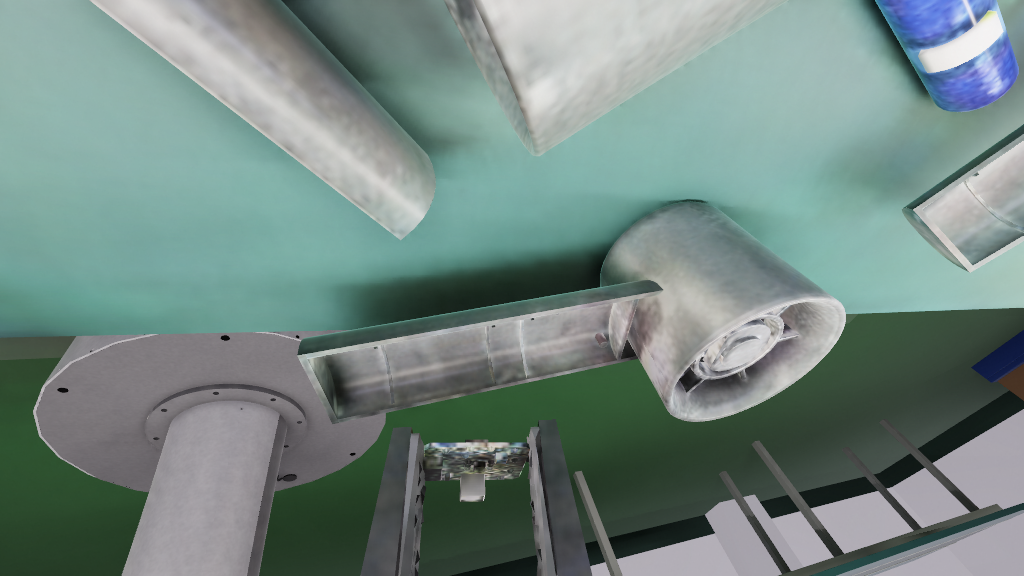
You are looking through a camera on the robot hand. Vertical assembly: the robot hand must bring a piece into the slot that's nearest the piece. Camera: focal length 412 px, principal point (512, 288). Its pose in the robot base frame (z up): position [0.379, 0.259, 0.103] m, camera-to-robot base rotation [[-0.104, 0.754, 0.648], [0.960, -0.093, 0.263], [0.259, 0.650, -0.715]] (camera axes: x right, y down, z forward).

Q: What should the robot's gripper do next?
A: Tilt the piece's rear end 11 deg right and 2 deg towards the camera, pivoting on its leading end. Roll it 7 deg counterclockwise, as seen from its rear end. Shift the piece 0.8 cm right and 1.0 cm towards the camera. Then slide it straight in.
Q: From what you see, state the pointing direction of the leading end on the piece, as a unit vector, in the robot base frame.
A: [-0.08, 0.18, -0.98]
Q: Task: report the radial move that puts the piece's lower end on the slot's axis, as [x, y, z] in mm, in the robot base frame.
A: [-11.6, 6.1, 0.0]
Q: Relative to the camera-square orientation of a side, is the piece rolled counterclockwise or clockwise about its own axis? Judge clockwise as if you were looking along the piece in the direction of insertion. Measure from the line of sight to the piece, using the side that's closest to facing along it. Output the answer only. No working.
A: clockwise
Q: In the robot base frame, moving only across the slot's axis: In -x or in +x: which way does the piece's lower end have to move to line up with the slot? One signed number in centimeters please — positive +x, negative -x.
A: -1.2
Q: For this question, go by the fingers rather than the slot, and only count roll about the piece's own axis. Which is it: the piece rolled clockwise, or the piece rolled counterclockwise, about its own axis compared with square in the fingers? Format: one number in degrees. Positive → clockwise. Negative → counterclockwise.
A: 7
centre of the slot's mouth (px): (486, 359)
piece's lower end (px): (475, 444)
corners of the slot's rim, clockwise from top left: (306, 358), (636, 299), (617, 360), (337, 419)
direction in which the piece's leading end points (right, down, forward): [-0.07, -0.71, 0.70]
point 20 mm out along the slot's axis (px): (503, 421)
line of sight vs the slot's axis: 53 deg
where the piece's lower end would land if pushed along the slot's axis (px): (463, 387)
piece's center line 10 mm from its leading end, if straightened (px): (483, 481)
